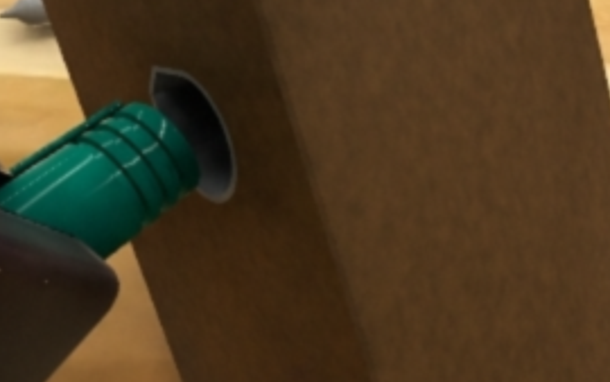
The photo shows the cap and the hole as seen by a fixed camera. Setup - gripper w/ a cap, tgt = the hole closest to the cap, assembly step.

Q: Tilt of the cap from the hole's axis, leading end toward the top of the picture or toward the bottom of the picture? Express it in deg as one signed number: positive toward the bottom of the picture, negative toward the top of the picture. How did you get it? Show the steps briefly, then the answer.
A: Leading end at (161, 140)
10 mm back along its center line: (86, 195)
If it were straight, that would be at (73, 173)
The difference has a component of 24.9 px toward the bottom of the picture
At about 9.53 px/mm, that's 24.9 / 9.53 = 2.6 mm
Its tail end leans asin(2.6 / 10) = 15° that way, so its leading end points toward the top of the picture
Answer: -15
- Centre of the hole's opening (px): (190, 130)
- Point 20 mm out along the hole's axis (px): (11, 198)
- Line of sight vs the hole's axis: 66°
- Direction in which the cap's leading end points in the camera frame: [0.58, -0.55, 0.61]
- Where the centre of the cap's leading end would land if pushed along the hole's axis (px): (190, 129)
